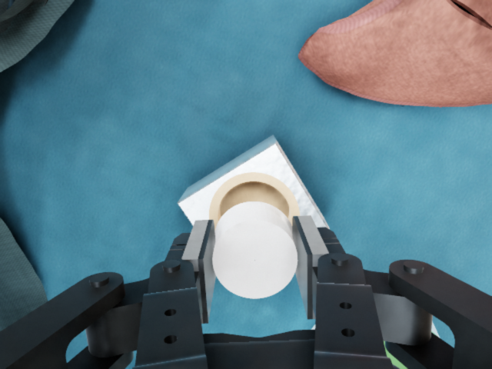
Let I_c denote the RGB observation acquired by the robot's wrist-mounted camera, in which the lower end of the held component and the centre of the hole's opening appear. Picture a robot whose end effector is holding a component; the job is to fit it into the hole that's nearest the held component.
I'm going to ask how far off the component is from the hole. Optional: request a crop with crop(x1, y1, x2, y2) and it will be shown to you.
crop(150, 120, 330, 300)
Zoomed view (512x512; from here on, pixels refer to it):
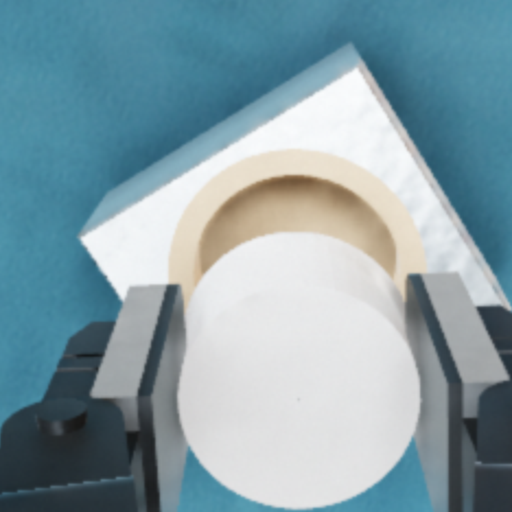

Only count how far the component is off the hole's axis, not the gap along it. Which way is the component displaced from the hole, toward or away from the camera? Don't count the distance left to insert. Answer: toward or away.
away

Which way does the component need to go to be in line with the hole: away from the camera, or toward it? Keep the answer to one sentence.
It needs to go toward the camera.

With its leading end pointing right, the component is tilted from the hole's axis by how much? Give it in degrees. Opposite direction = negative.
-0.9

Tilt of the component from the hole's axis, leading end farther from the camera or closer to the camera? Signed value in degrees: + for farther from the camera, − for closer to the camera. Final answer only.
-0.3
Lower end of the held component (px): (297, 344)
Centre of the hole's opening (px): (297, 277)
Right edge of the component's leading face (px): (415, 346)
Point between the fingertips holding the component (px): (297, 364)
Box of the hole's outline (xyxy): [193, 174, 401, 375]
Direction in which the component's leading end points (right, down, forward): [0.01, -0.24, 0.97]
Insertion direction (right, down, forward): [0.03, -0.23, 0.97]
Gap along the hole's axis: 24.2 mm
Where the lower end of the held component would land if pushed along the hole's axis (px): (298, 288)
